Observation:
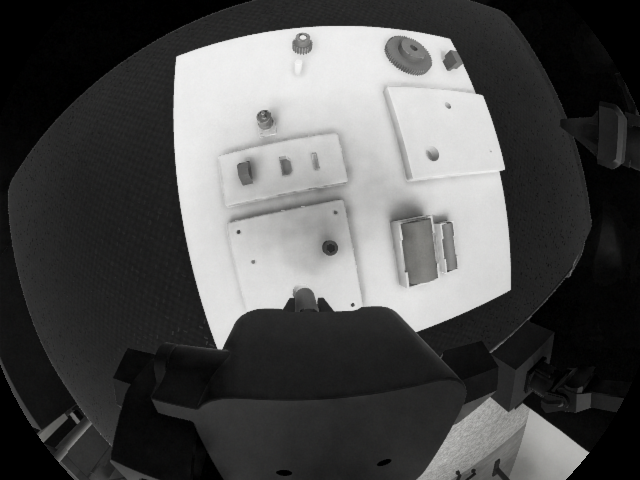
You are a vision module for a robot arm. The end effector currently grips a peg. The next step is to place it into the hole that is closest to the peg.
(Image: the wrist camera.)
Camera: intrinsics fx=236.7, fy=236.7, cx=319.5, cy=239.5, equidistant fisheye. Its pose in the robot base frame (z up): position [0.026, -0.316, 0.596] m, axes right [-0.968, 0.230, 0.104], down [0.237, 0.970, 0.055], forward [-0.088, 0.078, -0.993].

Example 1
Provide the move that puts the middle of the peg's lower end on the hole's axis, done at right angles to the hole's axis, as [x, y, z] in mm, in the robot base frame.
[2.5, 2.8, 0.0]
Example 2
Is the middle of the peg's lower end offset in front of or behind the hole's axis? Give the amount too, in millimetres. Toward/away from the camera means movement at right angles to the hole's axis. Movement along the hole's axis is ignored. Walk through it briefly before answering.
Leading end at [304, 296], hole at [301, 292]
Gap along the axis ≈ 24.6 mm
Pushed straight in, it lands at [303, 289]
Its miss has a component of 3.2 px toward the viewer
Scale that way ≈ 1.03 px/mm
Offset = 3.2 / 1.03 = 3.1 mm
Answer: in front, 3.1 mm
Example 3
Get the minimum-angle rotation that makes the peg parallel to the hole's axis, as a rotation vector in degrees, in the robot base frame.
[0, 0, 0]
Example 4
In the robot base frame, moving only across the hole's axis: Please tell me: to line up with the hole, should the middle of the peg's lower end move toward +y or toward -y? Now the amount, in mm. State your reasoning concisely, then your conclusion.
Move to the right ≈ -2.1 mm, along [-0.99, 0.13, 0.00]
Move away from the viewer ≈ 3.1 mm, along [0.13, 0.99, 0.00]
y: -2.1 × 0.13 + 3.1 × 0.99 = 2.8 mm
Answer: +y, 2.8 mm
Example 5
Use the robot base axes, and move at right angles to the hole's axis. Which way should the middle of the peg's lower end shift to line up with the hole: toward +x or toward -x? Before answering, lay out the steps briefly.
Move to the right ≈ -2.1 mm, along [-0.99, 0.13, 0.00]
Move away from the viewer ≈ 3.1 mm, along [0.13, 0.99, 0.00]
x: -2.1 × -0.99 + 3.1 × 0.13 = 2.5 mm
Answer: +x
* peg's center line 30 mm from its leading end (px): [306, 309]
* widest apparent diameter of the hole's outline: 19 px
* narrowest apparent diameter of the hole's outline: 18 px
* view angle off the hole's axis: 16°
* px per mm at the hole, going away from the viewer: 1.0
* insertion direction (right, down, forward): [-0.10, -0.06, 0.99]
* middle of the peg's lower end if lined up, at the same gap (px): [302, 300]
